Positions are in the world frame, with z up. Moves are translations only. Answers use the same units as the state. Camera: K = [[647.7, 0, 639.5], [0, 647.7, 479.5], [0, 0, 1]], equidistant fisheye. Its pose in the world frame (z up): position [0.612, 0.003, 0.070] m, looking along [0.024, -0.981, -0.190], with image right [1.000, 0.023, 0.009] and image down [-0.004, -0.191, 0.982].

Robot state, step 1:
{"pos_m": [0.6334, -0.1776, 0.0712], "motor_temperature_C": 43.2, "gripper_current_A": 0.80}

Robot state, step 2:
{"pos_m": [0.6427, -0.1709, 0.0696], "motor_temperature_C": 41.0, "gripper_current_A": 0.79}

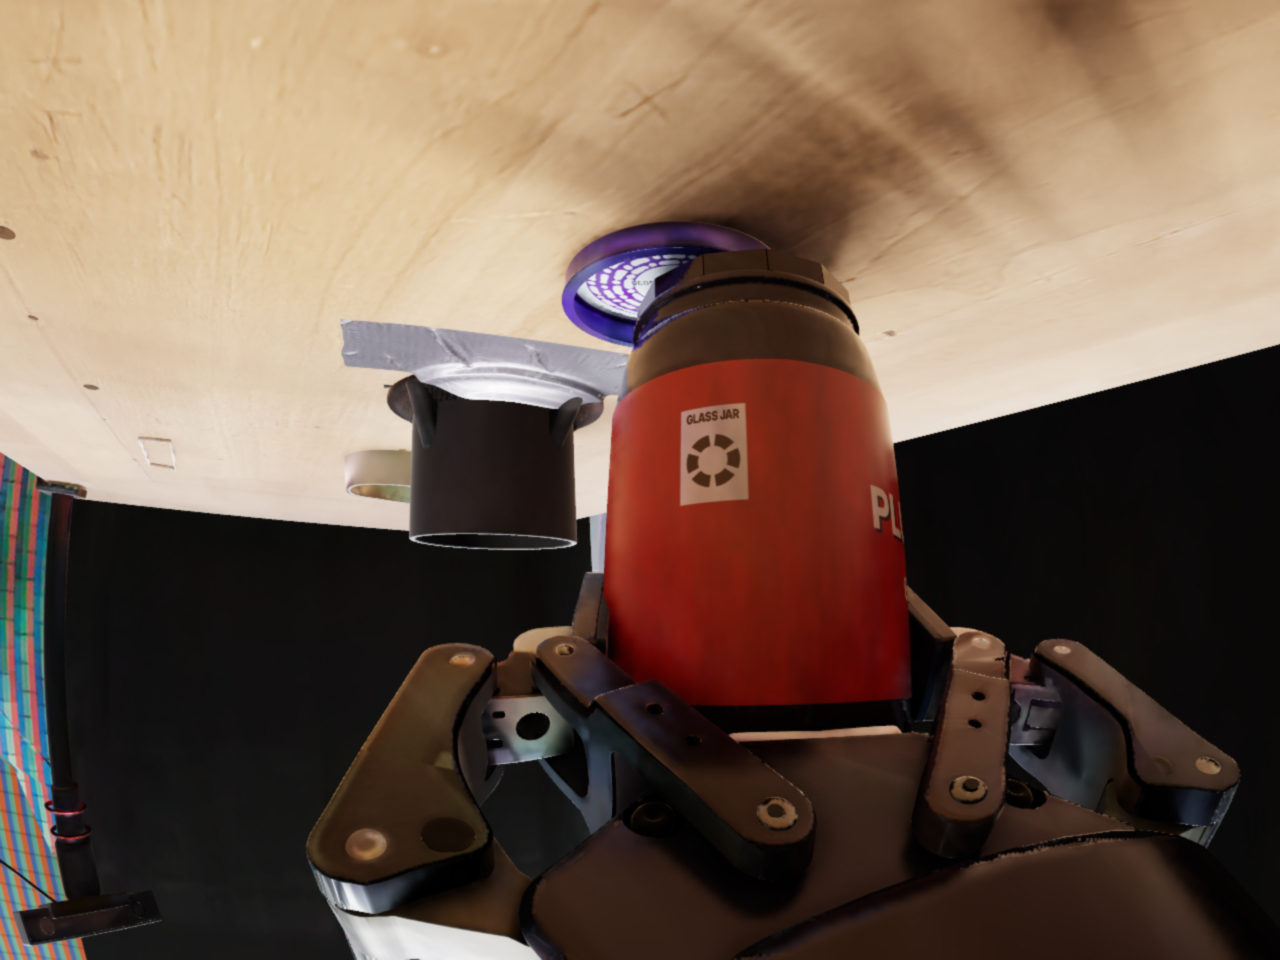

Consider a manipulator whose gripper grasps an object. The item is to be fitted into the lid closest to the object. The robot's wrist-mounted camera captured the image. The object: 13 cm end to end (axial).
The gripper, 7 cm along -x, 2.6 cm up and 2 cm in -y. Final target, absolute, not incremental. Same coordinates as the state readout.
[0.5727, -0.1909, 0.0956]
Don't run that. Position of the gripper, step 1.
[0.6334, -0.1776, 0.0712]
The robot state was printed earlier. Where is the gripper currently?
[0.6427, -0.1709, 0.0696]
